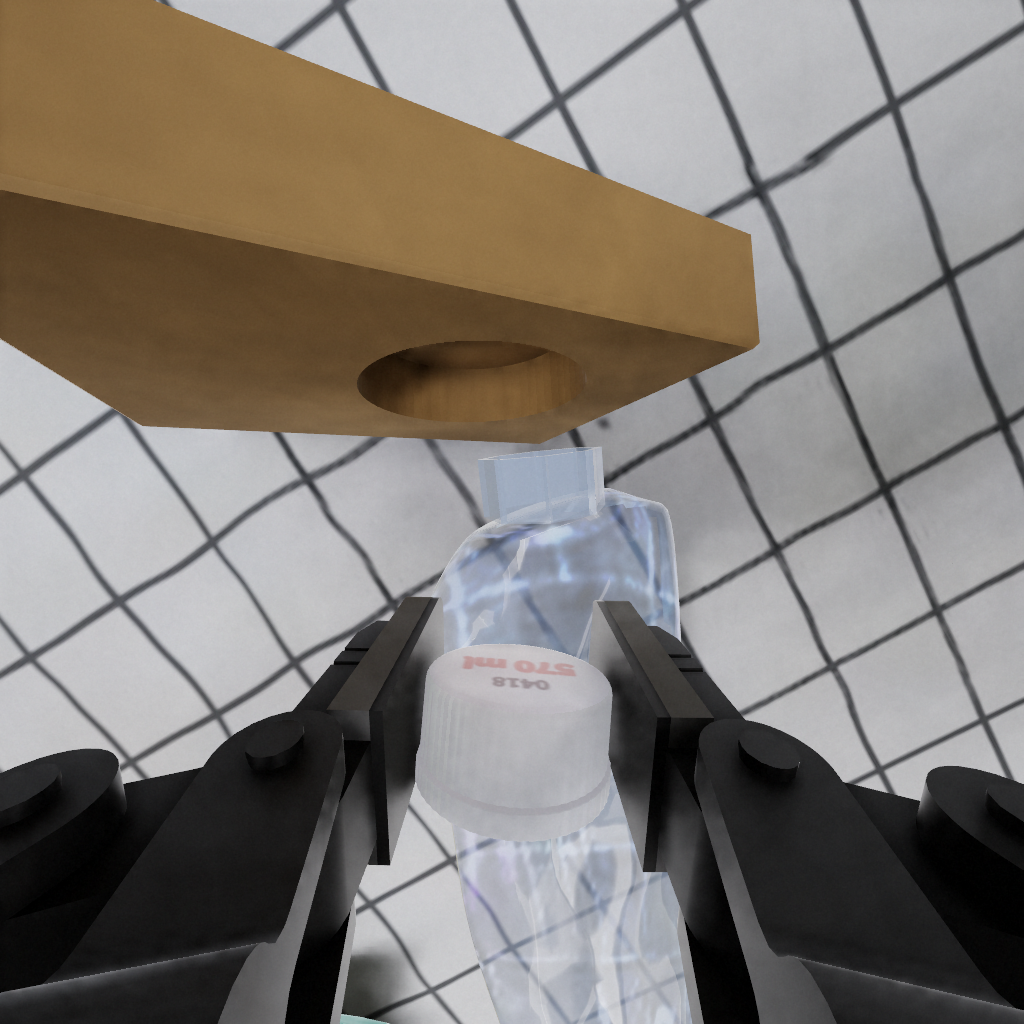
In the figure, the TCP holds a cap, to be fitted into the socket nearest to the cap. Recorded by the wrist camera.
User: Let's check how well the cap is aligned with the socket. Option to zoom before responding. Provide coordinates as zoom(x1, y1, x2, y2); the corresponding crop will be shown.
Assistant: zoom(170, 210, 770, 810)
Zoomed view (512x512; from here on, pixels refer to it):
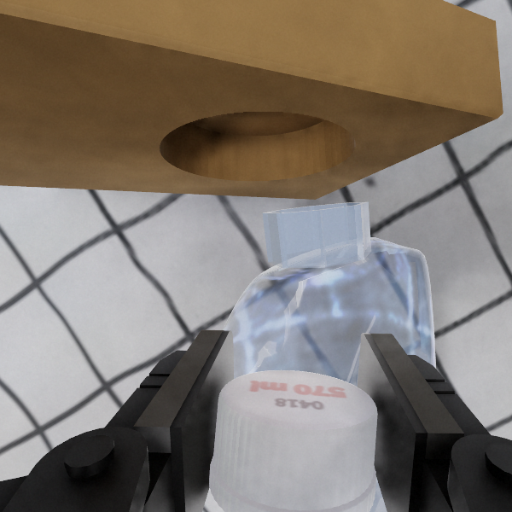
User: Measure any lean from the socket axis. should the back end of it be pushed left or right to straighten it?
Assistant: right
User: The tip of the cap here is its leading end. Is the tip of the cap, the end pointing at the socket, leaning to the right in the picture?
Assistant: Yes
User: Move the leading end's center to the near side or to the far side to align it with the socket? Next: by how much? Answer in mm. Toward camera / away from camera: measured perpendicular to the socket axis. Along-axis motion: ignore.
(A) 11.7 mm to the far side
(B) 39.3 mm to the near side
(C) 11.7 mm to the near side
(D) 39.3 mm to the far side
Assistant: C
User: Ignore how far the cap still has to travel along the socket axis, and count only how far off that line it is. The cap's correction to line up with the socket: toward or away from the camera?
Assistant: Toward
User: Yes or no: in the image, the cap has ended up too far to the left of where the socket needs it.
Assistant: No
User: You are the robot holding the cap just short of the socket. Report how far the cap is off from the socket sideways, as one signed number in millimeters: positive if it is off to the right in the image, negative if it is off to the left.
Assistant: +4.7 mm
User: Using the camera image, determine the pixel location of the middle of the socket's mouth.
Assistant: [260, 155]
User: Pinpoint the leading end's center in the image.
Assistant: [298, 391]
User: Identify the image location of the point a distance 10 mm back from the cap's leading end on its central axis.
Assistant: [294, 442]
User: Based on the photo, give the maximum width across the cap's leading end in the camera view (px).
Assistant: 159 px
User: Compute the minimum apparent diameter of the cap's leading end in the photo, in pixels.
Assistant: 58 px
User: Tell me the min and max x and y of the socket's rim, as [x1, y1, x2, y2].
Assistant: [160, 111, 354, 181]
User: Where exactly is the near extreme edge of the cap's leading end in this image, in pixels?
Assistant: [303, 428]
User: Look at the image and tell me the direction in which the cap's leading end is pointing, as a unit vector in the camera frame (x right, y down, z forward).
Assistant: [0.08, -1.00, 0.03]
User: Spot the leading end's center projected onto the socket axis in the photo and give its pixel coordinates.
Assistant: [273, 418]
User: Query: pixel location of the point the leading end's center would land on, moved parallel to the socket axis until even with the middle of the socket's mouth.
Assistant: [286, 174]
